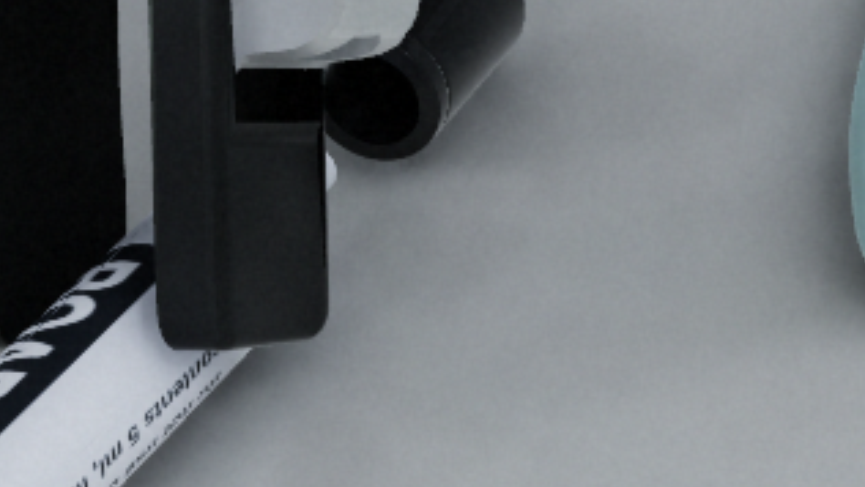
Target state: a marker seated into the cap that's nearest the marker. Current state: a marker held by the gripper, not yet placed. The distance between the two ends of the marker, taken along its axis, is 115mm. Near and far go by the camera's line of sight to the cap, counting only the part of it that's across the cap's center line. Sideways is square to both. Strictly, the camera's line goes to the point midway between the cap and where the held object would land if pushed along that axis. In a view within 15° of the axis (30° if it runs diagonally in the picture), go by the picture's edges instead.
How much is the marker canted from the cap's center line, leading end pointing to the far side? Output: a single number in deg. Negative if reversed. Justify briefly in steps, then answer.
Leading end at (318, 163)
50 mm back along its center line: (86, 394)
If it were straight, that would be at (123, 432)
The difference has a component of 7.7 px to the near side
At about 7.63 px/mm, that's 7.7 / 7.63 = 1.0 mm
Its rear end leans asin(1.0 / 50) = 1° that way, so its leading end points to the far side
Final answer: 1
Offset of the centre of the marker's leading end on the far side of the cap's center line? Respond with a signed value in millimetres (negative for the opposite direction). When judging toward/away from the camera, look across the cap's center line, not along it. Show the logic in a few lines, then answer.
Leading end at (318, 163), cap at (370, 99)
Gap along the axis ≈ 6.8 mm
Pushed straight in, it lands at (342, 130)
Its miss has a component of 41.6 px to the far side
Scale that way ≈ 7.47 px/mm
Offset = 41.6 / 7.47 = 5.6 mm
Final answer: 5.6
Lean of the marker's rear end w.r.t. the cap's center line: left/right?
left
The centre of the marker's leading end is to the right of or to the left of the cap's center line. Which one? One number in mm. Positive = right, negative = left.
-0.5
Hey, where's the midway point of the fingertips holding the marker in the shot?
(142, 335)
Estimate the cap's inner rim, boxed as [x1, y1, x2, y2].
[321, 54, 419, 144]
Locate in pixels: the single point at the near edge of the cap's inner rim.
(394, 65)
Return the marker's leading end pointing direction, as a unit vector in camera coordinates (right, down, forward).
[0.40, -0.48, 0.78]
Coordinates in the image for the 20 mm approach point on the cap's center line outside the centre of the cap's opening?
(298, 198)
